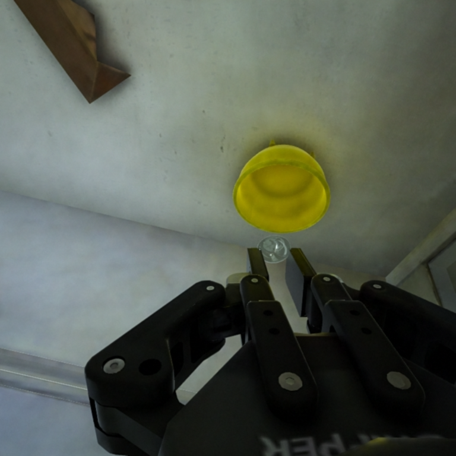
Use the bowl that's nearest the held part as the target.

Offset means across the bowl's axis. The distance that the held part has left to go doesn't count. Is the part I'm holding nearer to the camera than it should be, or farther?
It's farther than it should be.
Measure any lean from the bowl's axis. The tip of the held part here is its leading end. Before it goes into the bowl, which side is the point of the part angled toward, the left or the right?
It's angled toward the left.
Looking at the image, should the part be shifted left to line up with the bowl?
No
